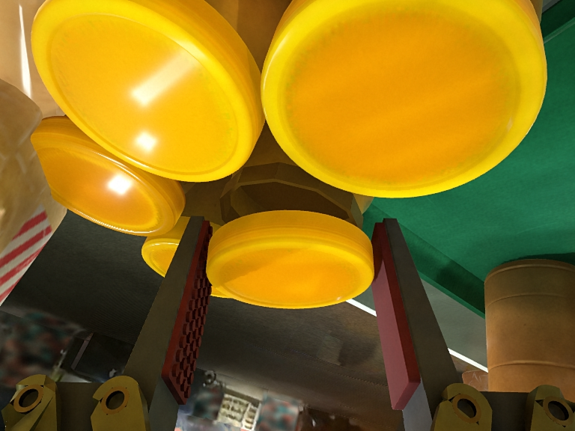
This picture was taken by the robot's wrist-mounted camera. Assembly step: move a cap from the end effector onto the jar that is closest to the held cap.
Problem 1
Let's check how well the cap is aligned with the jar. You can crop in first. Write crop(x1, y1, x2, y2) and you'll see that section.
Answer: crop(130, 100, 450, 420)
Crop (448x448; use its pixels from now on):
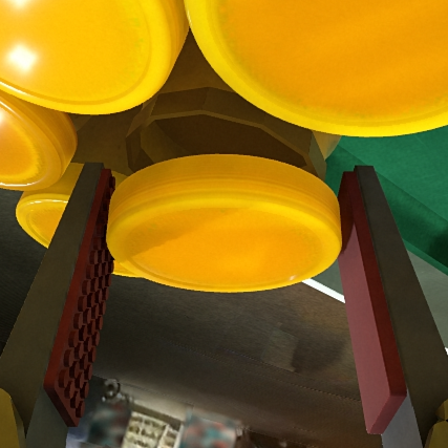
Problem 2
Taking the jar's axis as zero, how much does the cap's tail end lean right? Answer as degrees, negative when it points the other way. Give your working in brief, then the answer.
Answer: Leading end at (224,217)
10 mm back along its center line: (223,253)
If it were straight, that would be at (215,252)
The difference has a component of 8.4 px right
At about 4.01 px/mm, that's 8.4 / 4.01 = 2.1 mm
Its tail end leans asin(2.1 / 10) = 12° that way, so its leading end points left
Final answer: 12
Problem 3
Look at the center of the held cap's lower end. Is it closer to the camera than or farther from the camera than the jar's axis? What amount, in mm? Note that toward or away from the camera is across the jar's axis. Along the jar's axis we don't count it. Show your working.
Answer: Leading end at (224,217), jar at (220,177)
Gap along the axis ≈ 8.2 mm
Pushed straight on, it lands at (231,191)
Its miss has a component of 10.9 px farther from the camera
Scale that way ≈ 1.91 px/mm
Offset = 10.9 / 1.91 = 5.7 mm
Final answer: 5.7 mm farther
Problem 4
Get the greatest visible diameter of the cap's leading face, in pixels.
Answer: 229
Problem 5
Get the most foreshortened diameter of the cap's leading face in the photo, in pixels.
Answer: 107
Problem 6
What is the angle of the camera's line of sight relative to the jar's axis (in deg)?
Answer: 59
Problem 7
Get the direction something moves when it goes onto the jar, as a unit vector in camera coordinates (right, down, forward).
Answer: [0.23, -0.81, 0.54]
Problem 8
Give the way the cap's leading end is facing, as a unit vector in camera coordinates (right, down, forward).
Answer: [0.02, -0.83, 0.55]
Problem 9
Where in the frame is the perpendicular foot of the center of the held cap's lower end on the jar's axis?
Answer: (213,204)
